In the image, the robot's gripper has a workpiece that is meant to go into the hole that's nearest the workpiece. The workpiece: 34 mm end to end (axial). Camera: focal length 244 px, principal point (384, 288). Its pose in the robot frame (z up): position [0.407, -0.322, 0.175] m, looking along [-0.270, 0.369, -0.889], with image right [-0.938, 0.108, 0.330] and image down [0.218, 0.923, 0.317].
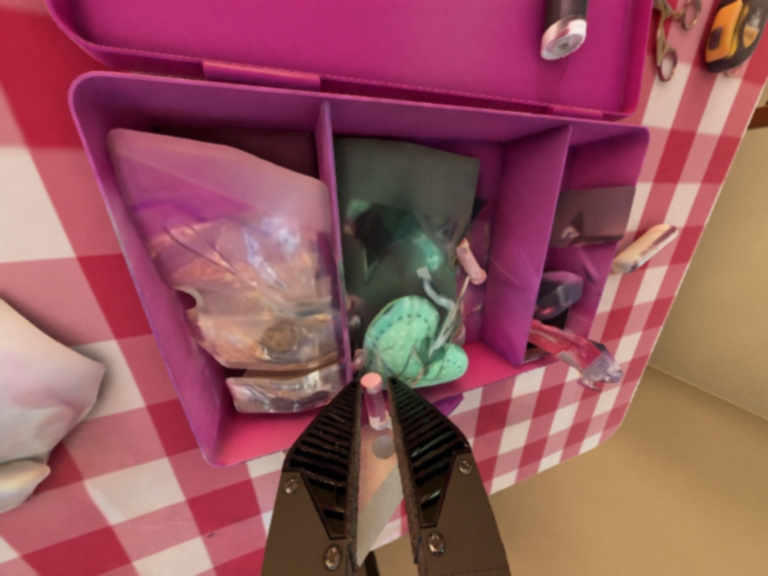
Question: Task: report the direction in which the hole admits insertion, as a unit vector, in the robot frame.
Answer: [0.00, 1.00, 0.00]
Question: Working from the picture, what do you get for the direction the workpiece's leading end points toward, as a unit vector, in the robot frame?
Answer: [0.01, 1.00, 0.01]
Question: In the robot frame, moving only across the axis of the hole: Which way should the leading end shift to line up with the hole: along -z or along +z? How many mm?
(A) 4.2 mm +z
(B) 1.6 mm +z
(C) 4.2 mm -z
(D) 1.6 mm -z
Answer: A
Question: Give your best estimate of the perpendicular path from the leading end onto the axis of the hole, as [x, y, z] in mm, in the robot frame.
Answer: [0.8, 0.0, 4.2]
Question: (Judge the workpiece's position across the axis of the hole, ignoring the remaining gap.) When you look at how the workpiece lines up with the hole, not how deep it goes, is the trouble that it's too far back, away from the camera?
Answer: Yes
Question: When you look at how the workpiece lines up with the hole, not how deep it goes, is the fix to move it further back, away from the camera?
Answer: No
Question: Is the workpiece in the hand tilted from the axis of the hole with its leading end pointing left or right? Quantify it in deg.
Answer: 0.6° left
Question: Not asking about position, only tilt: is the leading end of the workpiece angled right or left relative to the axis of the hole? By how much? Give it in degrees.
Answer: 0.6° left
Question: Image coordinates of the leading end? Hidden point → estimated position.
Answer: (380, 421)
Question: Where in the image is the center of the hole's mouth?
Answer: (383, 446)
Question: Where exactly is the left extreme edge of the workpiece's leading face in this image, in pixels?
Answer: (369, 424)
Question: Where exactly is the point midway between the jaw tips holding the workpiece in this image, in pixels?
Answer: (373, 381)
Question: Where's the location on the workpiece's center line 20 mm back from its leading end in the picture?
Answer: (376, 396)
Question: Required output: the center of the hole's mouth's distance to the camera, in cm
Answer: 18.2 cm
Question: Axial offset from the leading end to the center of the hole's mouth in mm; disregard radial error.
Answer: 16.4 mm
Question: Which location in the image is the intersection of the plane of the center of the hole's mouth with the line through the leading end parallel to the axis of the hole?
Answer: (383, 440)
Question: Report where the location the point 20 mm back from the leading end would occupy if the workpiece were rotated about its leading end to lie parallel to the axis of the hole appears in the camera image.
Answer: (376, 397)
